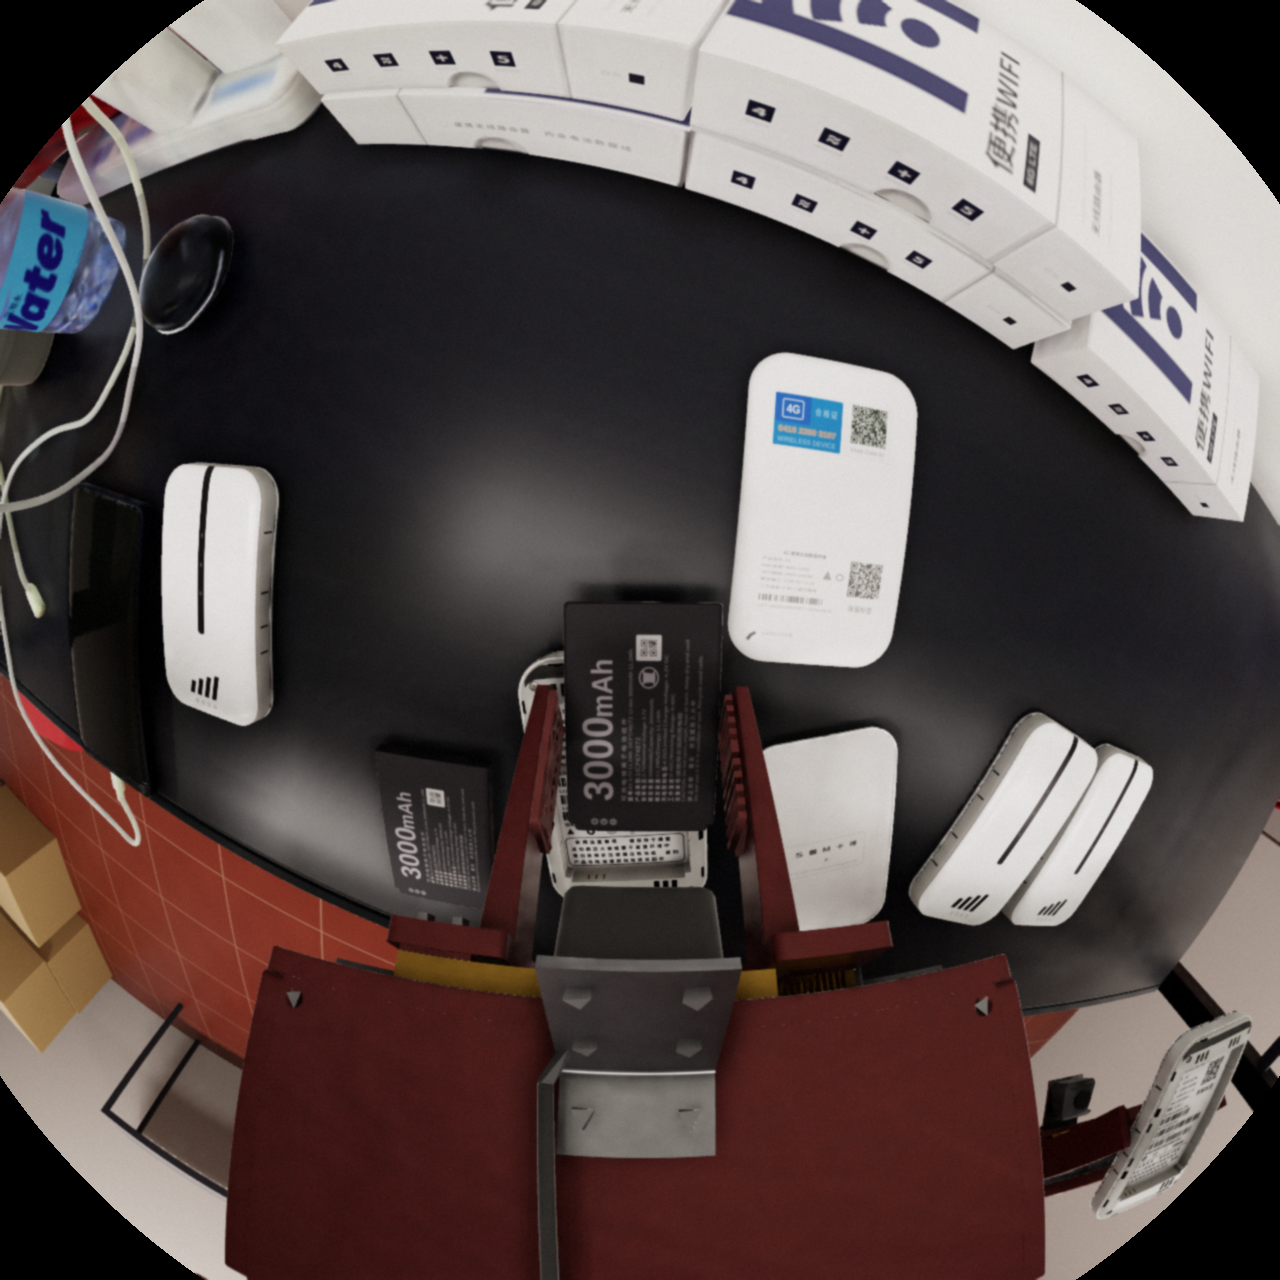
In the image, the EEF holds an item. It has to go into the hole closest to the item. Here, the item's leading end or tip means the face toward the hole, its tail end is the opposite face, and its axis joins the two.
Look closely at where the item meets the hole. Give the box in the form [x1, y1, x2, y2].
[300, 430, 900, 1030]
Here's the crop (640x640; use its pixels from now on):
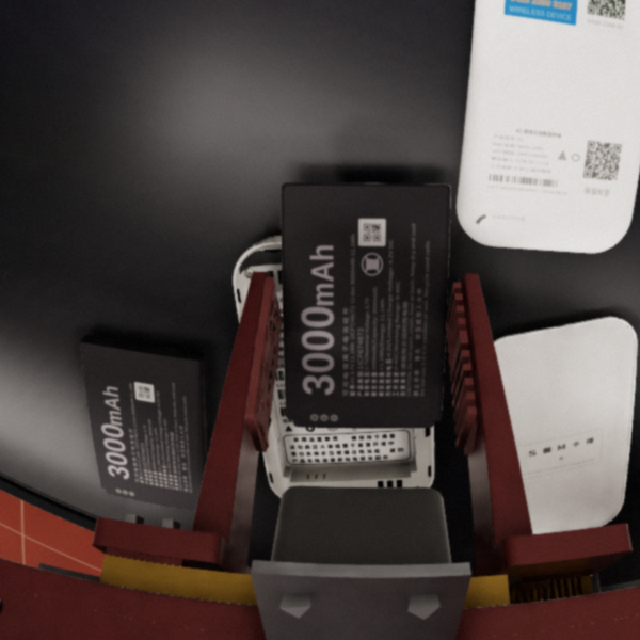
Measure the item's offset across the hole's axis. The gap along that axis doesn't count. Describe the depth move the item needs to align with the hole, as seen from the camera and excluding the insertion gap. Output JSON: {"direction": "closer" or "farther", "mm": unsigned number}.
{"direction": "farther", "mm": 33.9}
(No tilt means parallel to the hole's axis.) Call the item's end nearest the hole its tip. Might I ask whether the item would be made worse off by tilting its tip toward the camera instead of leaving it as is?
No
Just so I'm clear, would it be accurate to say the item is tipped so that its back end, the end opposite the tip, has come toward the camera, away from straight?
Yes
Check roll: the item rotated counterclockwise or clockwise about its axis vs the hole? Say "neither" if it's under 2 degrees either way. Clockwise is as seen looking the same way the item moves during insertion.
clockwise
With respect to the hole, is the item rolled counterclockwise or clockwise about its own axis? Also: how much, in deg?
clockwise, 5 degrees
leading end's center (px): (364, 308)
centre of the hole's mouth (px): (340, 393)
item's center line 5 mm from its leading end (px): (364, 312)
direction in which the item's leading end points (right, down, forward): [0.00, -0.12, 0.99]
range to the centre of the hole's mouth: 19.3 cm
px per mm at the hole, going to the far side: 2.5
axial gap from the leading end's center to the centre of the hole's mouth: 5.5 mm
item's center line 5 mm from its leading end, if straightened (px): (364, 314)
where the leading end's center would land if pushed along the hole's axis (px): (364, 301)
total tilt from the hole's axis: 7 degrees
